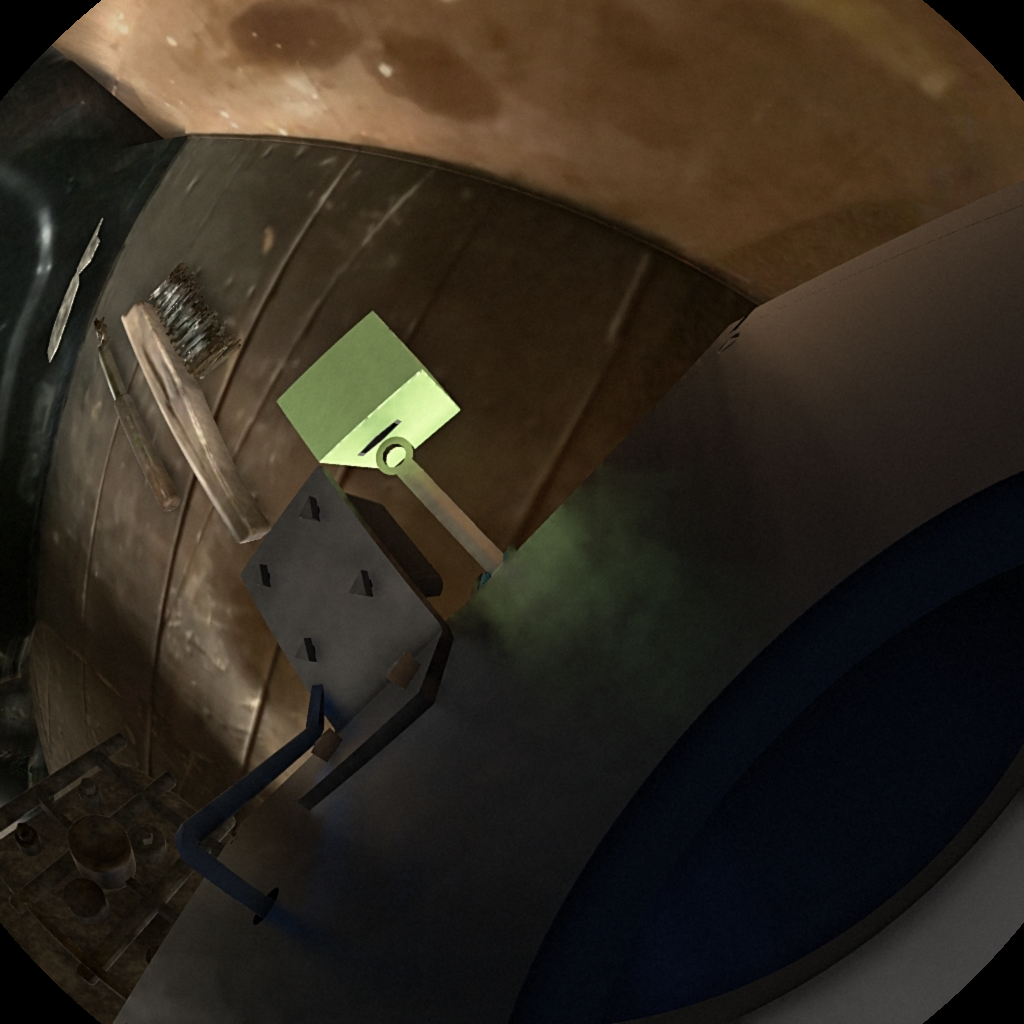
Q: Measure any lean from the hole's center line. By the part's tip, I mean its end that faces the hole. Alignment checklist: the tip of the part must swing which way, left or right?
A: right

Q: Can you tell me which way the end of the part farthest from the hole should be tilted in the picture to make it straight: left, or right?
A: Left

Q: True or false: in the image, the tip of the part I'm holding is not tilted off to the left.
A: False

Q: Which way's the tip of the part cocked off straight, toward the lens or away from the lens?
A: Away

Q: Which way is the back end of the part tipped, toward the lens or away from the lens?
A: Toward the lens
